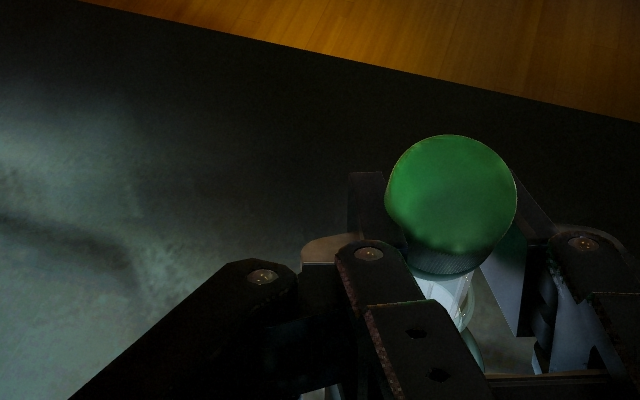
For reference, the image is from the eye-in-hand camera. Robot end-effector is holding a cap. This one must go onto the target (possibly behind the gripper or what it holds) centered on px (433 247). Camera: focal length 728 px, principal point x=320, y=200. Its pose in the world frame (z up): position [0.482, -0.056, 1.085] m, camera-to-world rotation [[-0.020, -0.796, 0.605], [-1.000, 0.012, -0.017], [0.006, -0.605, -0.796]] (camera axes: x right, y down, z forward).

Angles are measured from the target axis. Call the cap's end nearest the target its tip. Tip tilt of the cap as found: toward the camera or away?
As found, the tip is tilted 17° away from the camera.

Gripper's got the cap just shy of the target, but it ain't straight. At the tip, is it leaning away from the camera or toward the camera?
Away

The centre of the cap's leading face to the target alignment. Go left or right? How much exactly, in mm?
right, 0.7 mm

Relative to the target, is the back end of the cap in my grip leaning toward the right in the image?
Yes

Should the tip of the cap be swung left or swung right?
It should be swung right.

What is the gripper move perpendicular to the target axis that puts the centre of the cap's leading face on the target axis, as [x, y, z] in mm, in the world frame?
[-1.7, -0.3, 0.0]

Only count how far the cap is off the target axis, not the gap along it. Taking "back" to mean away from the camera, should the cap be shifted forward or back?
forward

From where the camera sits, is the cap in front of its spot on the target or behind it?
behind

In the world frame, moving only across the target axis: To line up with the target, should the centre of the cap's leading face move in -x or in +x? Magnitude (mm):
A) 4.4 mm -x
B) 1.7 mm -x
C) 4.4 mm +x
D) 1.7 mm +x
B

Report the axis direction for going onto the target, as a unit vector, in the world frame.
[0.00, 0.00, -1.00]
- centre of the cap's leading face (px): x=434, y=227
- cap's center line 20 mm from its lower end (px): x=451, y=196
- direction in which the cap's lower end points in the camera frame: [-0.02, 0.34, 0.94]
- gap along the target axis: 5.6 mm
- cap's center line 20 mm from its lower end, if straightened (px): x=447, y=169
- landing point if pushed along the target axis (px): x=431, y=241
